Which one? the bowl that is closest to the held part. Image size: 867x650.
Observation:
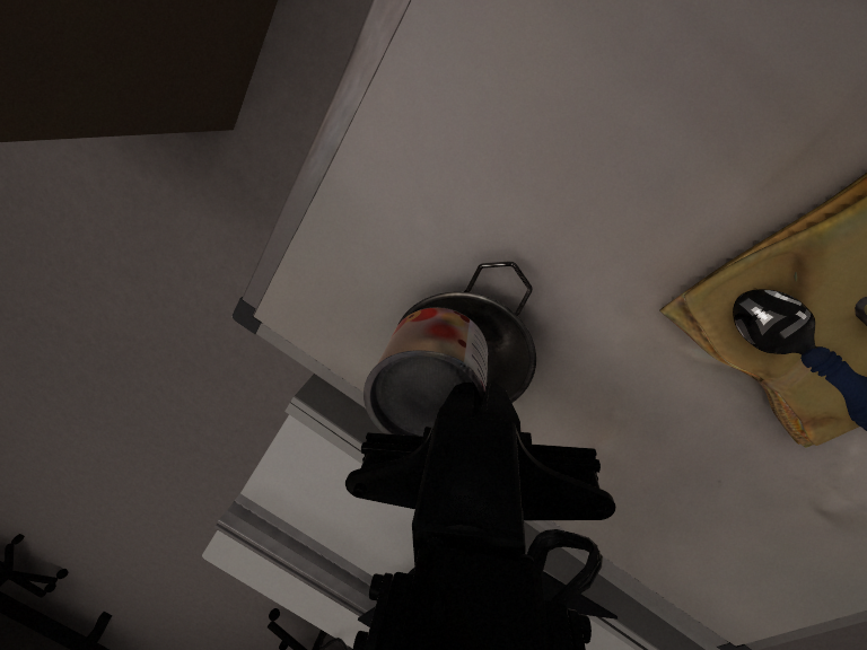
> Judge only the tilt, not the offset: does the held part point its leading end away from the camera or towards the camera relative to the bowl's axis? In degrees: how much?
Away, 2°
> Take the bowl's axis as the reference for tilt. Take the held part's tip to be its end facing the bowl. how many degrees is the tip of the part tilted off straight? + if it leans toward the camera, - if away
-2°
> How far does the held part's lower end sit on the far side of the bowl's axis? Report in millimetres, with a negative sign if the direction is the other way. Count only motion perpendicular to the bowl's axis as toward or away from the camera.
-7.5
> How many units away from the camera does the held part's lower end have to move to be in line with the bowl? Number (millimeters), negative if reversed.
7.5
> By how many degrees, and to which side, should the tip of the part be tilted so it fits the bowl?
3° to the right
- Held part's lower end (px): (438, 351)
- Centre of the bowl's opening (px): (461, 359)
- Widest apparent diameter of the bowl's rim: 133 px
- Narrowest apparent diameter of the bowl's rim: 110 px
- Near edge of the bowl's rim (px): (480, 301)
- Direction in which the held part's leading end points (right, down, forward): [0.15, -0.46, 0.88]
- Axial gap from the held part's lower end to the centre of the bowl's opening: 10.0 mm
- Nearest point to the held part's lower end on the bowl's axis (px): (459, 367)
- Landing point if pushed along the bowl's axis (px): (441, 343)
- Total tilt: 3°
